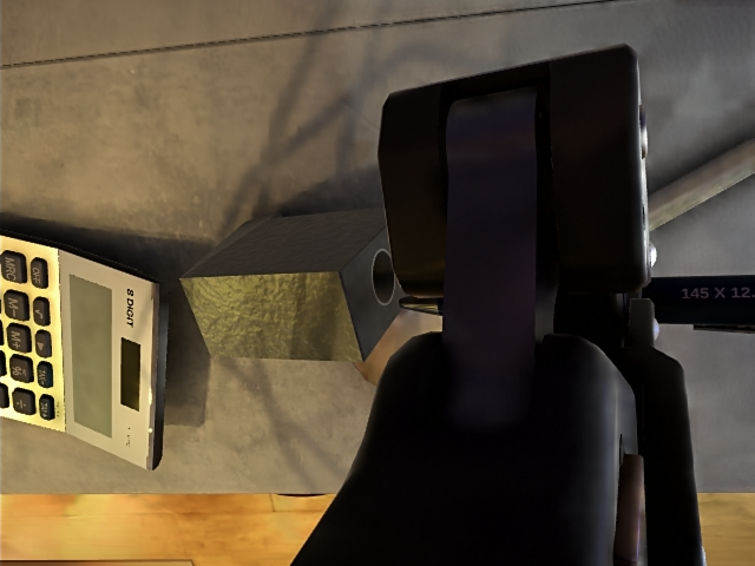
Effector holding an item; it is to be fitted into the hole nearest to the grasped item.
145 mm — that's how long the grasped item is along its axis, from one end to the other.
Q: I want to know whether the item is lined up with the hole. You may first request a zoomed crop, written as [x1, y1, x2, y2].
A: [300, 220, 470, 390]
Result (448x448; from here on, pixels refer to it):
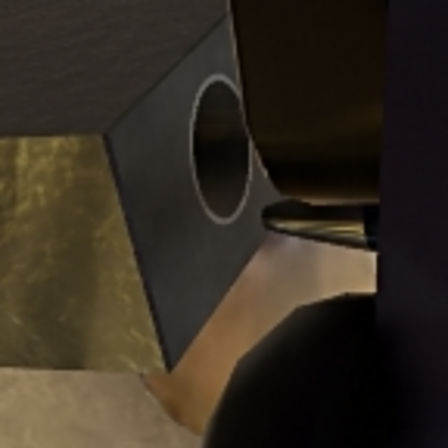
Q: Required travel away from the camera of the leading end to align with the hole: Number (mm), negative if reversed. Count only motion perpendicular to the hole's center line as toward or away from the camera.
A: -2
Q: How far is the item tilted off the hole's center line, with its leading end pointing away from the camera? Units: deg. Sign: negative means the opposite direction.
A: 1
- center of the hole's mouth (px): (222, 149)
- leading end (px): (266, 217)
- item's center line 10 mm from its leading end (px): (343, 216)
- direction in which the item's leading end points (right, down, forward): [-0.89, 0.03, 0.45]
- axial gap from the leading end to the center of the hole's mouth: 5 mm
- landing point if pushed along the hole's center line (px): (232, 217)
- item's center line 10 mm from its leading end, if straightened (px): (344, 216)
